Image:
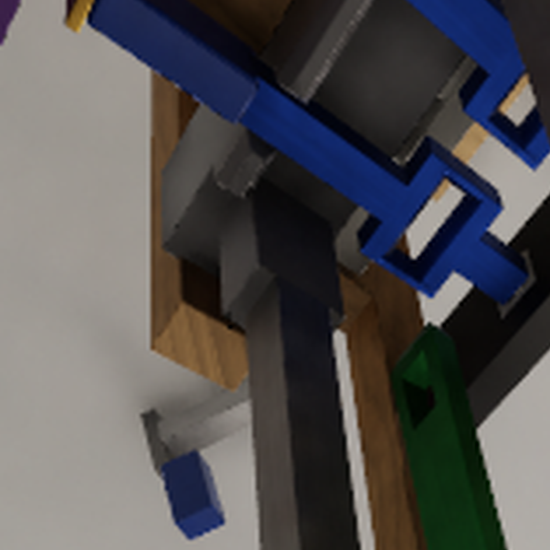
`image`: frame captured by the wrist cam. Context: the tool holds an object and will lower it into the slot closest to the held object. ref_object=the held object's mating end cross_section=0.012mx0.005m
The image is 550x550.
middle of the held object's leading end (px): x=417, y=342
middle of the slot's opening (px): x=431, y=230
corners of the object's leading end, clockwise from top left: x=427, y=317, x=442, y=326, x=408, y=367, x=393, y=359
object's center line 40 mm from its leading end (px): x=458, y=515
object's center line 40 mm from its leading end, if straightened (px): x=449, y=508
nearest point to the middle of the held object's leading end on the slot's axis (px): x=448, y=308
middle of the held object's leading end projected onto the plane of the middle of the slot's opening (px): x=402, y=264
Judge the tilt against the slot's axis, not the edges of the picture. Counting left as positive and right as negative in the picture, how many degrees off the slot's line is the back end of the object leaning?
-2°
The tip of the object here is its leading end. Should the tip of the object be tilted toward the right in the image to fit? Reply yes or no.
yes
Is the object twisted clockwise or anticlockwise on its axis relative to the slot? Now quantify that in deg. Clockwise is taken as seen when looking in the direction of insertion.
0°
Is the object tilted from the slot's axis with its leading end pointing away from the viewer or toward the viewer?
toward
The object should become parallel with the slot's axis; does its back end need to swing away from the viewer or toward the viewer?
toward
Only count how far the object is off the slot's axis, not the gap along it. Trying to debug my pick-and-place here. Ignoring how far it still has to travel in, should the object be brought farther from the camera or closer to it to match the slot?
Closer
